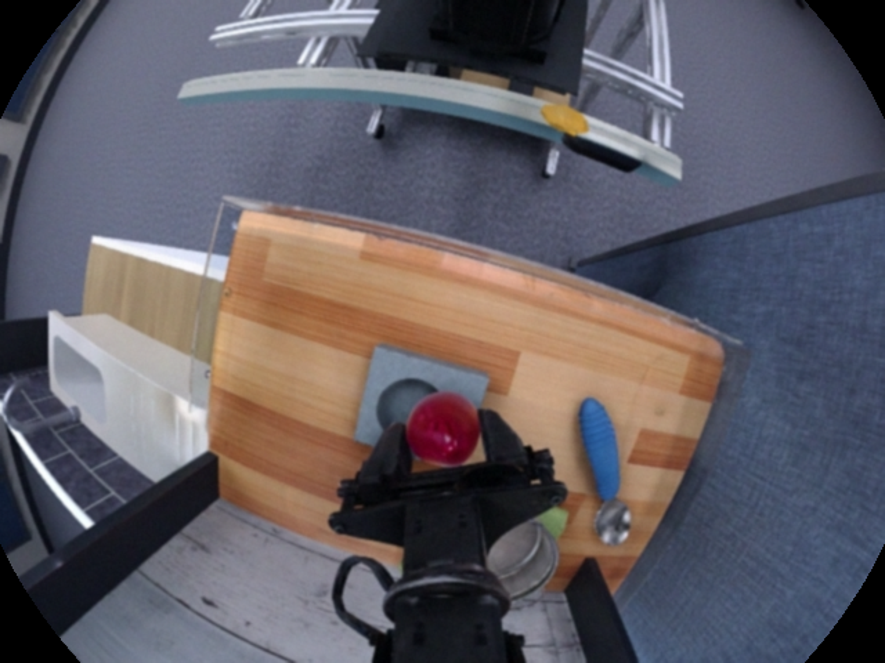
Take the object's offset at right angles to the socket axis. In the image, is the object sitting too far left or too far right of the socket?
Right
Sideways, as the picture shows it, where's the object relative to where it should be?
Too far right
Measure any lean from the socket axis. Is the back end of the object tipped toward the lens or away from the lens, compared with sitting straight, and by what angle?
Toward the lens, 6°
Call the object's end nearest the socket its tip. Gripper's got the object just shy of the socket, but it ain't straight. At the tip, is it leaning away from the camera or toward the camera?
Away
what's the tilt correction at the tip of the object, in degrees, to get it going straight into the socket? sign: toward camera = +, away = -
+6°
